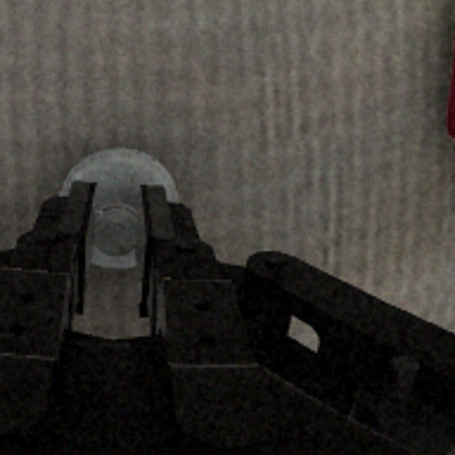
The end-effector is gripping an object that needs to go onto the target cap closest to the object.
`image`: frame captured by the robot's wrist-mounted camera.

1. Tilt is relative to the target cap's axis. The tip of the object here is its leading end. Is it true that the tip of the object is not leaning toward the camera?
No
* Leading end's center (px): (117, 221)
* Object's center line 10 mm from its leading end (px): (115, 239)
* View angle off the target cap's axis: 21 deg
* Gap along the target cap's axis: 4.4 mm
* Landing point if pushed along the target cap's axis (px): (117, 216)
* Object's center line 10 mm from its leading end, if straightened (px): (115, 234)
